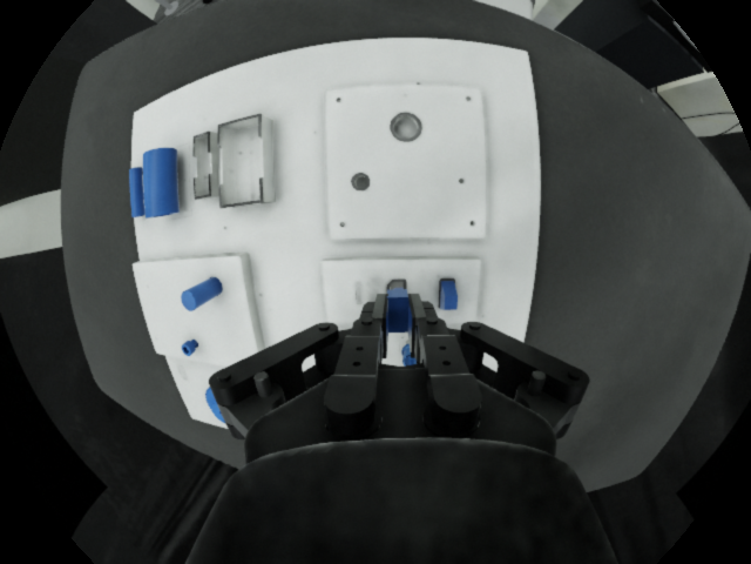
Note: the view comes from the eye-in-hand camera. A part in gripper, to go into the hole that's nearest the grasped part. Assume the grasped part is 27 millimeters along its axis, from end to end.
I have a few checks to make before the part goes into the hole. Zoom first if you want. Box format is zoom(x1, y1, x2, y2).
zoom(350, 230, 470, 350)
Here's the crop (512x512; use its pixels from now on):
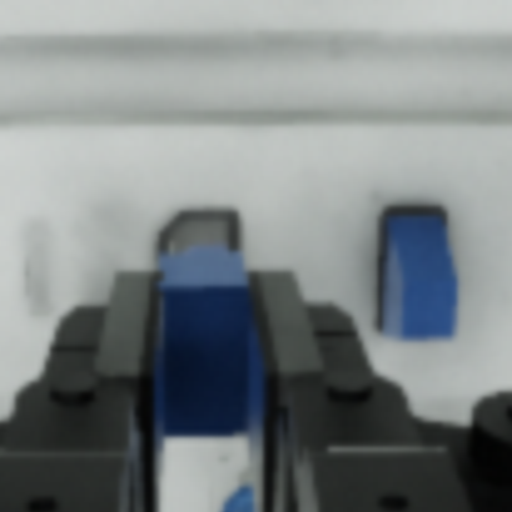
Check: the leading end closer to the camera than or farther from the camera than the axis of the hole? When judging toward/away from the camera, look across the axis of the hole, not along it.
Closer
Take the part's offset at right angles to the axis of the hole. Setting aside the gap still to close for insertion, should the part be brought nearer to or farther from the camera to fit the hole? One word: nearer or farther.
farther
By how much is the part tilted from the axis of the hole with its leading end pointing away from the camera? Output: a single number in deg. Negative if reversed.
3
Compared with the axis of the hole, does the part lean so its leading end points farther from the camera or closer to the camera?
Farther
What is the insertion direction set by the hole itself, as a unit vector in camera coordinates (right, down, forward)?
[0.08, -0.29, 0.95]
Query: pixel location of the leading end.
(201, 300)
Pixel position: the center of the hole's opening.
(199, 273)
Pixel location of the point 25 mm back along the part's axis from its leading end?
(204, 356)
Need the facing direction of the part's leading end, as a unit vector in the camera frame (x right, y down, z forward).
[0.06, -0.23, 0.97]
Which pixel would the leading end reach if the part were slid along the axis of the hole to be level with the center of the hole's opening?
(201, 260)
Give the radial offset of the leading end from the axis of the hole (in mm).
3 mm
